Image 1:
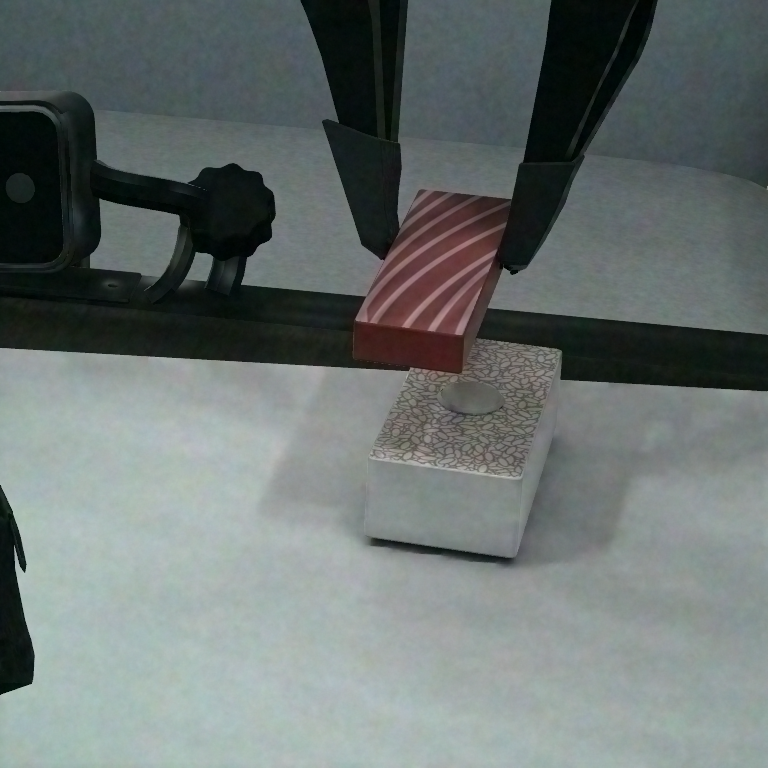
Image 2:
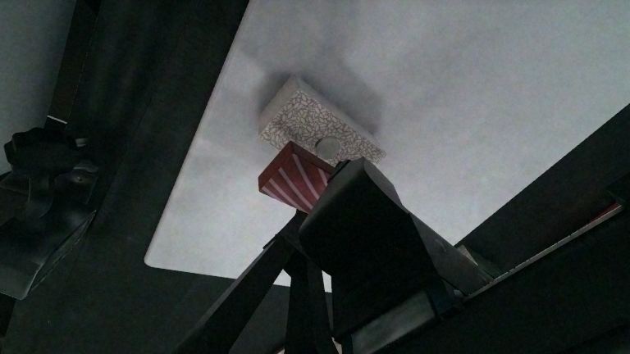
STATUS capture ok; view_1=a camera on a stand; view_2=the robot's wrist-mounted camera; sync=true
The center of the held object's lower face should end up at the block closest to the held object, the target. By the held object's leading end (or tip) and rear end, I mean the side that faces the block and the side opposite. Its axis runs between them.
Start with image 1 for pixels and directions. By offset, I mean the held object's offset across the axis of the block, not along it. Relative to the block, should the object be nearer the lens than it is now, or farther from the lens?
Farther
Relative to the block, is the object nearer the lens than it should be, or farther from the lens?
Nearer
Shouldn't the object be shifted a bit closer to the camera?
No
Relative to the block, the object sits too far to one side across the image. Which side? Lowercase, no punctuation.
left
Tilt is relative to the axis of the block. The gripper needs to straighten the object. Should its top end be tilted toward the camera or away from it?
away
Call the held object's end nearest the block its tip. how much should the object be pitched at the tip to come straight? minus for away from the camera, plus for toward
+2°
